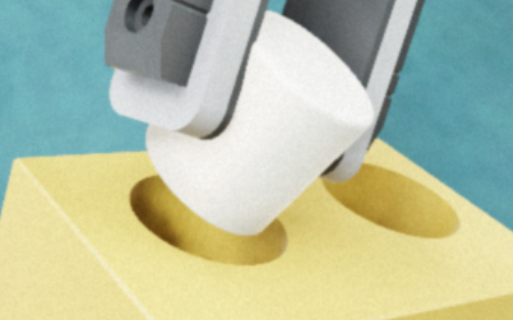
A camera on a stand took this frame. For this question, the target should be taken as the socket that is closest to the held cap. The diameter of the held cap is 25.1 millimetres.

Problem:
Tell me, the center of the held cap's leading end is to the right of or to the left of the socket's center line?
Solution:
left
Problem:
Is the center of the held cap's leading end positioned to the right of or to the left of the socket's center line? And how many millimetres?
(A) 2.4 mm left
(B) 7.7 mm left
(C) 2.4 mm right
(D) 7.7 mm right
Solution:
A
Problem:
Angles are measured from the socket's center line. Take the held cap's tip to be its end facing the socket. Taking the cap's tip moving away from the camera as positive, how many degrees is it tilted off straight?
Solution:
3.4°
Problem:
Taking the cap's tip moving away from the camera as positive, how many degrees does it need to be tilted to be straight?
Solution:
-3.4°
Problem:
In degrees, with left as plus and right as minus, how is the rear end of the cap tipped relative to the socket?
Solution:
-21.9°
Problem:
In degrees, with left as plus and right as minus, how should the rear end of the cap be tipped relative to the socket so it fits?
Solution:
+21.9°
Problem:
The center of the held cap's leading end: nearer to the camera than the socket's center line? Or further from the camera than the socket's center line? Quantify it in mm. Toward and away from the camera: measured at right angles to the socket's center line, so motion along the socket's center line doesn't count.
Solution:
4.5 mm nearer
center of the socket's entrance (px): (208,216)
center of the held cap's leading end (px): (207,175)
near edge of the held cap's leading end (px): (192,212)
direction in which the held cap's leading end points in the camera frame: [-0.56, 0.68, 0.47]
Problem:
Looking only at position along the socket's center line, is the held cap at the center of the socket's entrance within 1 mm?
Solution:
no
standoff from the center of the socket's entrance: 9.5 mm
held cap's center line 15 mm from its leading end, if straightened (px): (234,94)
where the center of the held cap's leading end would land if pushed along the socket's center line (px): (191,223)
